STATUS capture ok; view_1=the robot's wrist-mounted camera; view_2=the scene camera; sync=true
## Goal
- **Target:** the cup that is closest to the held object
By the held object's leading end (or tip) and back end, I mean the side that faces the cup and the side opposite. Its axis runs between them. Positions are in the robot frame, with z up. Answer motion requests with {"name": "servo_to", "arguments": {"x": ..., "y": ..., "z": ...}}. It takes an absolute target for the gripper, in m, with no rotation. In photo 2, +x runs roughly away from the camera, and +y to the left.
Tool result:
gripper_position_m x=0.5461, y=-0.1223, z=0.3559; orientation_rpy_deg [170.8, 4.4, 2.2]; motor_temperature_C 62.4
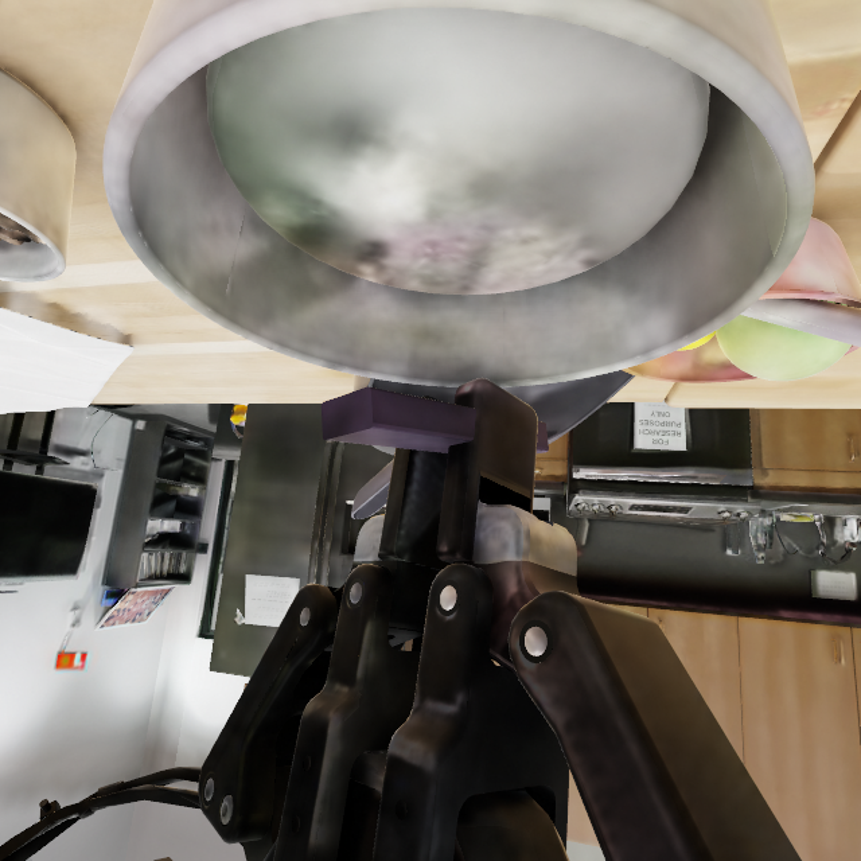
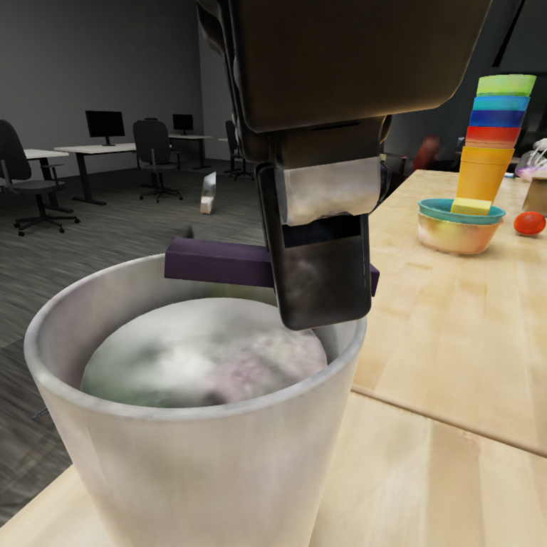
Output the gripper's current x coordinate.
0.5461 m
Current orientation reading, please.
[170.8, 4.4, 2.2]
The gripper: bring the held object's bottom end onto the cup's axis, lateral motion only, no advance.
{"name": "servo_to", "arguments": {"x": 0.5624, "y": -0.1035, "z": 0.3559}}
